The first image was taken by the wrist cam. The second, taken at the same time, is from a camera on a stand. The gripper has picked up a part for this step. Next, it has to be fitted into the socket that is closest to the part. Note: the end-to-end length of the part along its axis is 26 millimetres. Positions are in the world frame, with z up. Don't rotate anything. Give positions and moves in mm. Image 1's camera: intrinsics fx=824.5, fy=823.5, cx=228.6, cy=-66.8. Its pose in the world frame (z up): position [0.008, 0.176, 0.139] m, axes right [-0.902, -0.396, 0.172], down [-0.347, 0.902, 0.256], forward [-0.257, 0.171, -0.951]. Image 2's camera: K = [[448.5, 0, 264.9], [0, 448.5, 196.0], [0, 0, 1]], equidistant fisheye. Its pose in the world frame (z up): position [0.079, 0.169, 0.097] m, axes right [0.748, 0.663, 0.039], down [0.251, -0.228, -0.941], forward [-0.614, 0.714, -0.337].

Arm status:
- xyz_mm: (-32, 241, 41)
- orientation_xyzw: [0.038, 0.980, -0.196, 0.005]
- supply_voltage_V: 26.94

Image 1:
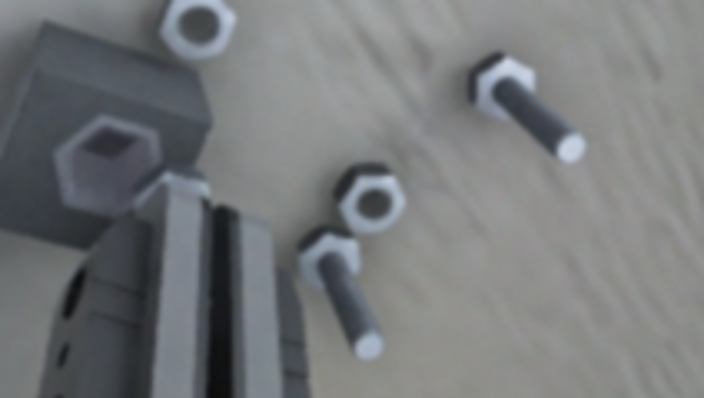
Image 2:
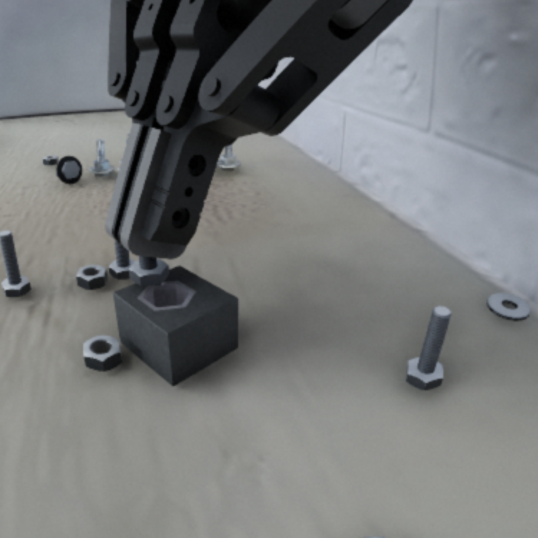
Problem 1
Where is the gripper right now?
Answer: (-32, 241, 41)
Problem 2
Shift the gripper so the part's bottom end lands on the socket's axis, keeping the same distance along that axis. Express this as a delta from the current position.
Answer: (10, -1, 0)
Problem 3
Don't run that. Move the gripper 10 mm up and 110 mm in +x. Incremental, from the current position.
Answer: (110, 0, 10)
